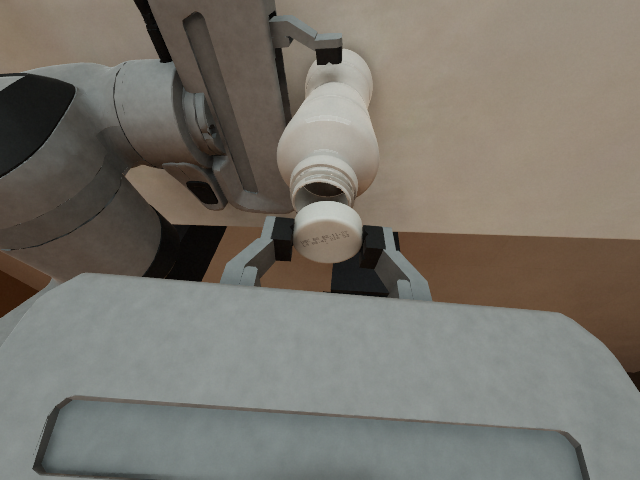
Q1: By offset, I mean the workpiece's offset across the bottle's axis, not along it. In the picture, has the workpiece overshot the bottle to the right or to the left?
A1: It has overshot to the right.

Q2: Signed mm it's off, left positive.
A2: -5.4 mm

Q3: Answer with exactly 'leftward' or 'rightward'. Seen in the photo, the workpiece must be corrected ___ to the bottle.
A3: leftward

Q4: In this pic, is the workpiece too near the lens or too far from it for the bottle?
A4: Too far

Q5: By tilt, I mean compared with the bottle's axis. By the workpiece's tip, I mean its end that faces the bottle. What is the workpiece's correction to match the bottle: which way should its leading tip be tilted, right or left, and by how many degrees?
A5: Right, 3 degrees

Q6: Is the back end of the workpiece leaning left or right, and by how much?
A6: Right, 3°
